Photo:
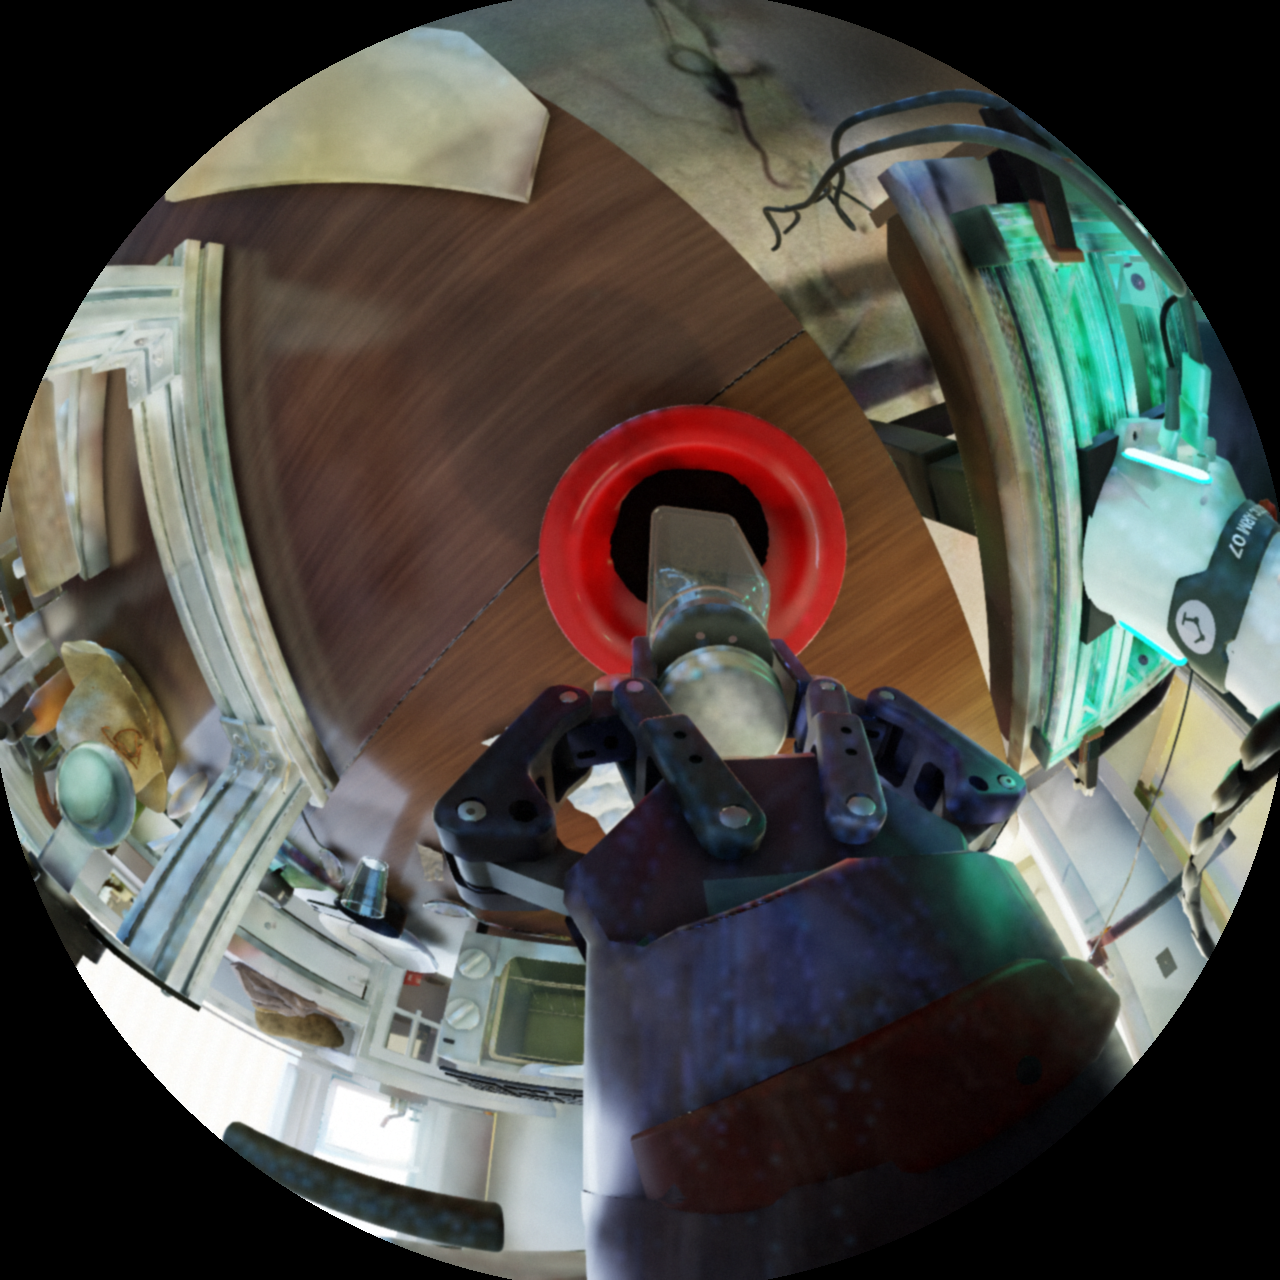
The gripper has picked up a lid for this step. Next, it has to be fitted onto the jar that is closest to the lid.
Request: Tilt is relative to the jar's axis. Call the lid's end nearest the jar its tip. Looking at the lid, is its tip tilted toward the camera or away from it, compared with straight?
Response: away
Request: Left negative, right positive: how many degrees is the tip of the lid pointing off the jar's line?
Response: -3°
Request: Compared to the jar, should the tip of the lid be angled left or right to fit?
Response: Right.
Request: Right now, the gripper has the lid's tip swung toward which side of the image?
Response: Left
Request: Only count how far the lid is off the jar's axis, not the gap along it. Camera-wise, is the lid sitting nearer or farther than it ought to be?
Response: farther
